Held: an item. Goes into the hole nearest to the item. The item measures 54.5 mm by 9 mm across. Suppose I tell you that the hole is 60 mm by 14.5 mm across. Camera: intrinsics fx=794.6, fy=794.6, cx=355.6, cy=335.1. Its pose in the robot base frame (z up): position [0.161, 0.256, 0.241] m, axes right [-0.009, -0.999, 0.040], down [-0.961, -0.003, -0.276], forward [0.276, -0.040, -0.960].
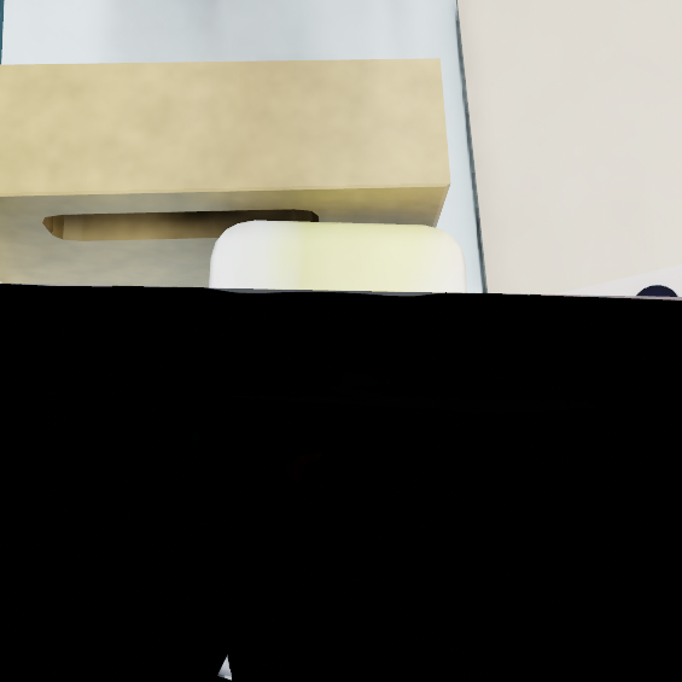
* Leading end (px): (339, 226)
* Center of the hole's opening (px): (184, 225)
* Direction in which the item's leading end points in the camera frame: [0.01, -0.96, 0.28]
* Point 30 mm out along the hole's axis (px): (182, 356)
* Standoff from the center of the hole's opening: 3 mm
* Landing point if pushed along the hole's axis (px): (339, 213)

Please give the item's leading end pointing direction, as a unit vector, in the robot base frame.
[1.00, -0.02, -0.01]

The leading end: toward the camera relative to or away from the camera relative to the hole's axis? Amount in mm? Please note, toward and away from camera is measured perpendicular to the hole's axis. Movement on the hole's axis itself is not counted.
Toward, 7 mm

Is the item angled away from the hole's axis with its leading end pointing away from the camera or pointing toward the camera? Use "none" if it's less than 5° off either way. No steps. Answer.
none

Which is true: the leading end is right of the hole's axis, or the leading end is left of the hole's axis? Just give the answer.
Right

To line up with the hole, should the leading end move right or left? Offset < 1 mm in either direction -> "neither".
Left

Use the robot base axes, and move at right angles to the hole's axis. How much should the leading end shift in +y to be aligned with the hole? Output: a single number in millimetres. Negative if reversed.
+34

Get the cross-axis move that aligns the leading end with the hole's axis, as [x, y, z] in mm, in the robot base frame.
[-1.2, 34.4, -4.2]

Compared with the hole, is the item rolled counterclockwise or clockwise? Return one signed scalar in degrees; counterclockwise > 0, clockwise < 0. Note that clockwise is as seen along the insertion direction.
-1

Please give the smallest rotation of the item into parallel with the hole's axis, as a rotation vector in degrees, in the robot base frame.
[0, 0, 3]

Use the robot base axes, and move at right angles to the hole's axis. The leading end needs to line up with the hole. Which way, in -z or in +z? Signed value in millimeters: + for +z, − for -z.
-4

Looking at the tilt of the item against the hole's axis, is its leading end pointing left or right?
Right

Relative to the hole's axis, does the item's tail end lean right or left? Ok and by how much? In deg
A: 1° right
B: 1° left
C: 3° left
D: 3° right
C
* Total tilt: 3°
